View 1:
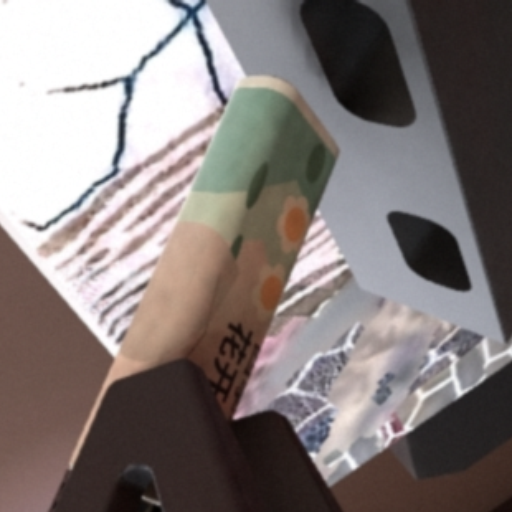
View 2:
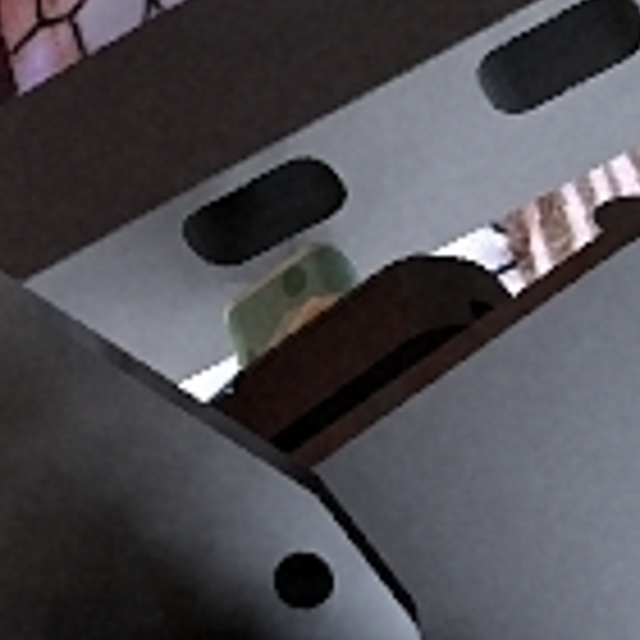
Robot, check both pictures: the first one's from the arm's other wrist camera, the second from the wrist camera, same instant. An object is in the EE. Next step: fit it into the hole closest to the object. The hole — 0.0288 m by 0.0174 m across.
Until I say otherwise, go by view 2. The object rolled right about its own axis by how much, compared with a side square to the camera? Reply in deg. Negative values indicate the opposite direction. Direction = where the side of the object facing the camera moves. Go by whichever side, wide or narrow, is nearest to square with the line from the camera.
-19
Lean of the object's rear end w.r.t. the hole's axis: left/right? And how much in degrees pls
Right, 3 degrees
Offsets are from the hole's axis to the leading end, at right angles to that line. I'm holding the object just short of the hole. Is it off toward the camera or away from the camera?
It's off away from the camera.
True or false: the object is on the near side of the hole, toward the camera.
False
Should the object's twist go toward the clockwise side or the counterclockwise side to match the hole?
clockwise
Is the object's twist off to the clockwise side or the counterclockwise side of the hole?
counterclockwise
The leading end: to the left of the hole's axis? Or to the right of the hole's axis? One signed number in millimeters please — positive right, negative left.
0
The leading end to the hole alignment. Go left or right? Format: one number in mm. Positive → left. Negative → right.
0
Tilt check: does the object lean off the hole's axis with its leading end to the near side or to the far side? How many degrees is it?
Far side, 12 degrees
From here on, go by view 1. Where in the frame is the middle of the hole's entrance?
[359, 66]
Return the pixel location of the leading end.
[290, 116]
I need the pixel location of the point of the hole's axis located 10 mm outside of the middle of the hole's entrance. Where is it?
[327, 110]
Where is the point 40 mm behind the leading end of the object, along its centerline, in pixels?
[201, 329]
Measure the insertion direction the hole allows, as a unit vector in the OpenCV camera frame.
[0.57, -0.80, 0.17]
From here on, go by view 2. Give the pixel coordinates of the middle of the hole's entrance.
[265, 213]
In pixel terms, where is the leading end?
[288, 290]
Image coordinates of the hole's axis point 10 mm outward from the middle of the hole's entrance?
[276, 256]
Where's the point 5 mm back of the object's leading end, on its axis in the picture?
[295, 308]
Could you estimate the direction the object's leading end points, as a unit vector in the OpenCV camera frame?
[-0.24, -0.51, 0.83]
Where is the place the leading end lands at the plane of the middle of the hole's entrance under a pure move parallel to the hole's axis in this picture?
[272, 231]
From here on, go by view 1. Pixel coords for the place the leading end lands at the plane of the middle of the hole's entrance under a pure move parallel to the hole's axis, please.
[334, 56]
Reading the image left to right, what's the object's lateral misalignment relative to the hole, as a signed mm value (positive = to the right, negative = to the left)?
-4 mm
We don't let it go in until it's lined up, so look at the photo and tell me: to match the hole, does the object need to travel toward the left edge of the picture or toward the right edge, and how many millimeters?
Toward the right edge, 4 mm
